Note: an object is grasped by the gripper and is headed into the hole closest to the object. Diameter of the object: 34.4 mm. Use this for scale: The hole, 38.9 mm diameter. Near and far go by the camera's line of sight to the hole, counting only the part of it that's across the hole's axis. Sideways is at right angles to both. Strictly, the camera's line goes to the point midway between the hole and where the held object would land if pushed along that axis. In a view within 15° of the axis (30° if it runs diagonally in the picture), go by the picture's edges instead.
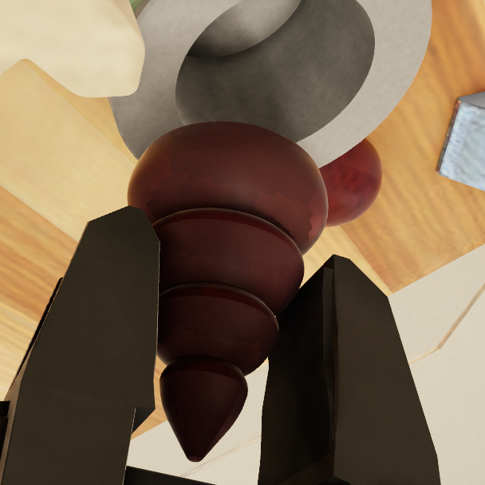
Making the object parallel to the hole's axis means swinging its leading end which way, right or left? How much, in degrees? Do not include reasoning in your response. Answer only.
left, 24°
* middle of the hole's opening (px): (276, 76)
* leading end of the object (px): (231, 170)
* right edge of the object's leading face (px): (315, 159)
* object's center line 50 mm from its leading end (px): (196, 444)
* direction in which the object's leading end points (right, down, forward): [0.13, -0.85, 0.51]
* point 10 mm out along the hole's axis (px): (295, 111)
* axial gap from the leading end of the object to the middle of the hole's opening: 16.3 mm
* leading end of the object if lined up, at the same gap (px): (307, 135)
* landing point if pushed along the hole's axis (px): (204, 110)
